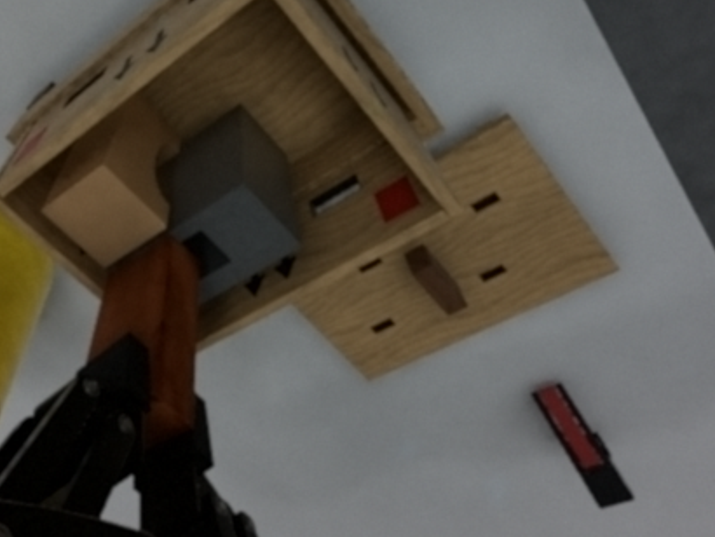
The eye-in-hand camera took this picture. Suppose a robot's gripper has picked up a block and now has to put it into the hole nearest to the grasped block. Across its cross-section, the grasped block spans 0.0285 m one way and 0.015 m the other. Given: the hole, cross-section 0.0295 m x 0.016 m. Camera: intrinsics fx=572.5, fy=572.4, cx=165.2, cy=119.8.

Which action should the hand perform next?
Move the block 9 mm right and 1 mm closer to the camera. Then push it straight in.
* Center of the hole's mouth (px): (182, 266)
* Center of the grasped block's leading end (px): (153, 267)
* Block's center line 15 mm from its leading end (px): (148, 300)
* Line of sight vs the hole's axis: 42°
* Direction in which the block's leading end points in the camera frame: [0.08, -0.45, 0.89]
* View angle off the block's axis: 41°
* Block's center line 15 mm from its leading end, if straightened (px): (147, 301)
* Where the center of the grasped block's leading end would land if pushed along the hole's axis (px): (153, 265)
